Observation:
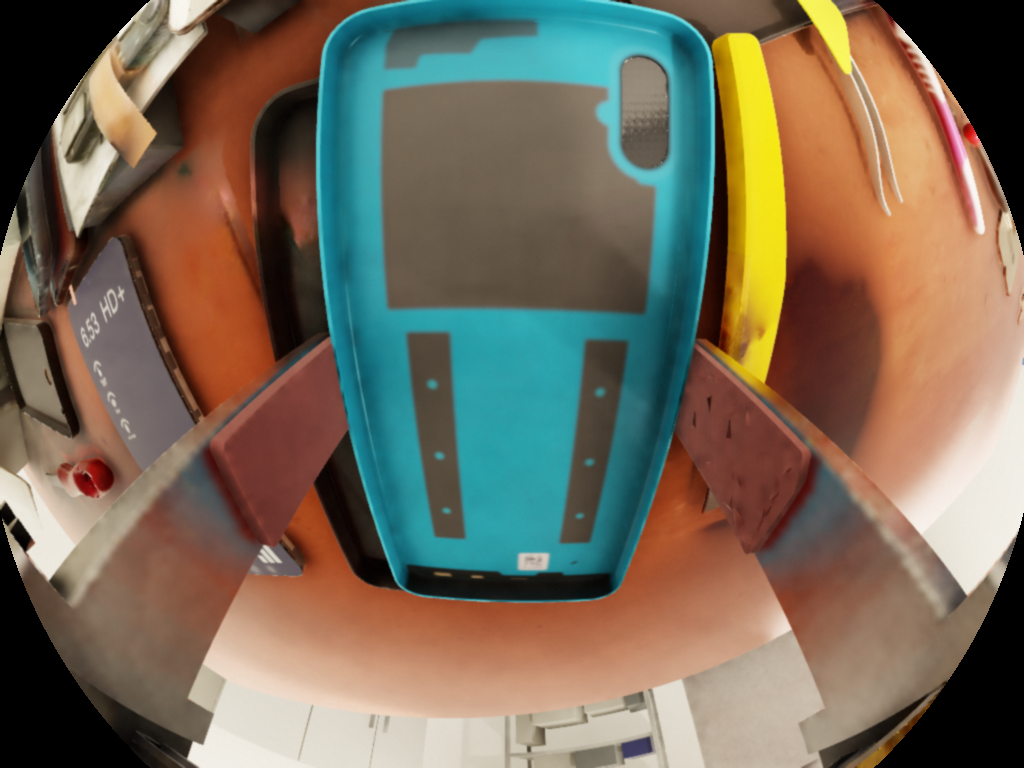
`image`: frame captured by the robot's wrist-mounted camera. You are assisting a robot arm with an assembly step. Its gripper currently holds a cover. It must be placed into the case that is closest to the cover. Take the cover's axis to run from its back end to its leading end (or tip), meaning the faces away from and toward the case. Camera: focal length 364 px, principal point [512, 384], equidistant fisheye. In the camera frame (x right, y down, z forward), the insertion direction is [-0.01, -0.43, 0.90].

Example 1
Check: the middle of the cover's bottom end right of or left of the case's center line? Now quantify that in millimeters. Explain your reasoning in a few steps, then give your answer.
Leading end at [511, 374], case at [422, 412]
Gap along the axis ≈ 2.6 mm
Pushed straight in, it lands at [511, 370]
Its miss has a component of 77.2 px right
Scale that way ≈ 4.13 px/mm
Offset = 77.2 / 4.13 = 18.7 mm
Answer: right, 18.7 mm
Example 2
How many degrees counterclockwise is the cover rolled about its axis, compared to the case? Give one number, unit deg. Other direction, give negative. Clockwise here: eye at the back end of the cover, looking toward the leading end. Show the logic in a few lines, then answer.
Across its leading end, its midline runs from [355, 372] to [668, 378]
Matched to the case, that would run from [355, 374] to [668, 376]
So it's rolled about 1° clockwise
Answer: -1
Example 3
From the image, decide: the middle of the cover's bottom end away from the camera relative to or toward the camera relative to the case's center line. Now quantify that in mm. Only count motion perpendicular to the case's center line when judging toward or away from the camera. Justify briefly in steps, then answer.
Leading end at [511, 374], case at [422, 412]
Gap along the axis ≈ 2.6 mm
Pushed straight in, it lands at [511, 370]
Its miss has a component of 62.4 px toward the camera
Scale that way ≈ 3.67 px/mm
Offset = 62.4 / 3.67 = 17.0 mm
Answer: toward, 17.0 mm
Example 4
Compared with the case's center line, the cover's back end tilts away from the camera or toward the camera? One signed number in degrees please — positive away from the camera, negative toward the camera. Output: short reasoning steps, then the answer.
Leading end at [511, 374]
10 mm back along its center line: [510, 395]
If it were straight, that would be at [511, 394]
The difference has a component of 0.3 px away from the camera
At about 4.44 px/mm, that's 0.3 / 4.44 = 0.1 mm
Its back end leans asin(0.1 / 10) = 1° that way, so its leading end points toward the camera
Answer: 1
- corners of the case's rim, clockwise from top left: [255, 103], [592, 61], [554, 593], [360, 584]
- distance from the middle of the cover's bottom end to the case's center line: 25.3 mm
